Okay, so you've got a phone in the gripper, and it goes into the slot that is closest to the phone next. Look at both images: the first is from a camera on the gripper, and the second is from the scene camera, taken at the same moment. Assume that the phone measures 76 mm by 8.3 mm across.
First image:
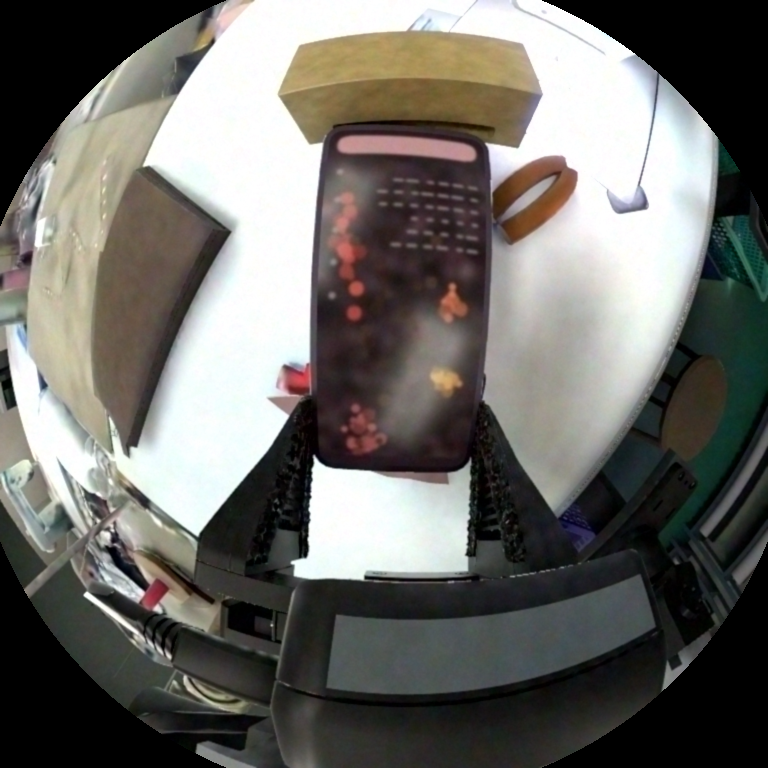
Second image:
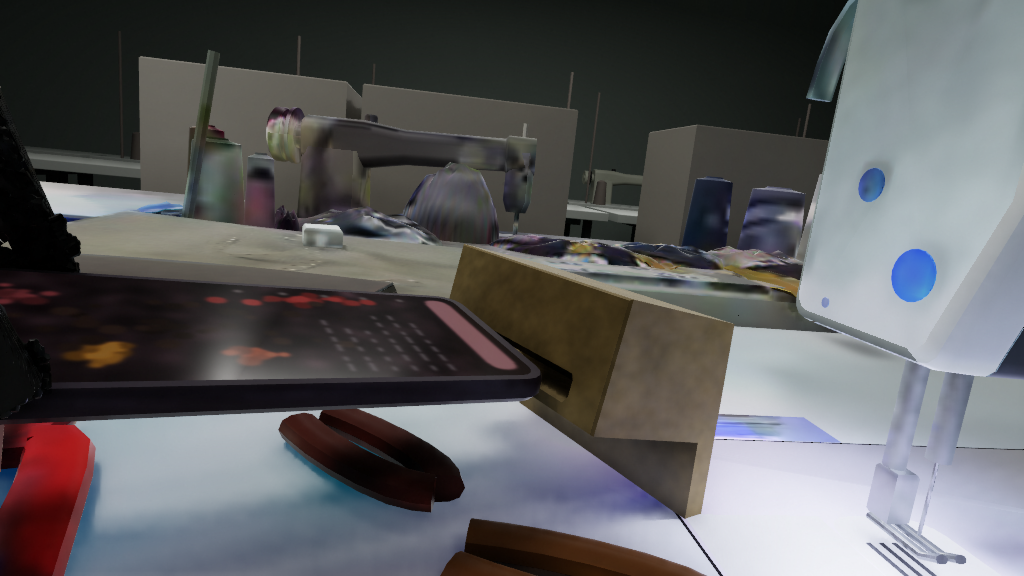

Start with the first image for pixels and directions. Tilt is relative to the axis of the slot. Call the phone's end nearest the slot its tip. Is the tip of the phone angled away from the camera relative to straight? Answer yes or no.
no
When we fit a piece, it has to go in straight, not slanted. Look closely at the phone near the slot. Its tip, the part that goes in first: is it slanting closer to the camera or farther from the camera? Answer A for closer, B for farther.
A
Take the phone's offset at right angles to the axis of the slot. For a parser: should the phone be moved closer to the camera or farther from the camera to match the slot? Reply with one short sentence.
It should be moved farther from the camera.
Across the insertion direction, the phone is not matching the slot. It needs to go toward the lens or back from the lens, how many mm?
Back from the lens, 3 mm.
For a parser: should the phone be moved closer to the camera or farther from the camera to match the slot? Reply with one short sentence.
It should be moved farther from the camera.
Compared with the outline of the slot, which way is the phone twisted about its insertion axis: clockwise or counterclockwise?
It's twisted clockwise.
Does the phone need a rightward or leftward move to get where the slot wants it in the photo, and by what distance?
Rightward, 3 mm
